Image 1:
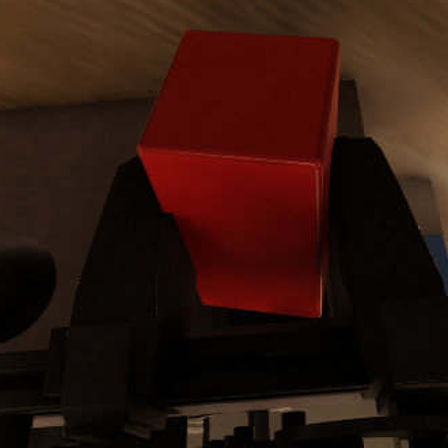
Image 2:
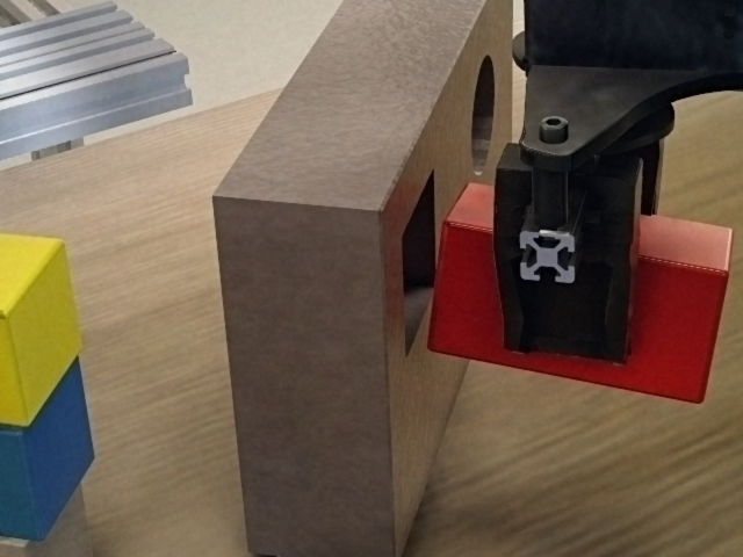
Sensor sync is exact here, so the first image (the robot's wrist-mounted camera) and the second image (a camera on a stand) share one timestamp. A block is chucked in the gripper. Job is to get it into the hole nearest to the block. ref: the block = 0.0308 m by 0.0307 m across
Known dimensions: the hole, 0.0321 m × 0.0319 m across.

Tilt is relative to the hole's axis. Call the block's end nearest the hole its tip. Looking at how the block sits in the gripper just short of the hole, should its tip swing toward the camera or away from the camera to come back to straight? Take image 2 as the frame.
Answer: Its tip should swing 2° away from the camera.
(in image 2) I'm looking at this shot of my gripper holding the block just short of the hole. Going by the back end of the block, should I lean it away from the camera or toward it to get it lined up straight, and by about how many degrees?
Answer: Toward the camera, 2°
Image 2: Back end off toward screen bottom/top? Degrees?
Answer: Toward screen bottom, 5°
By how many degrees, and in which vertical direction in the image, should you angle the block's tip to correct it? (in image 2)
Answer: 5° down
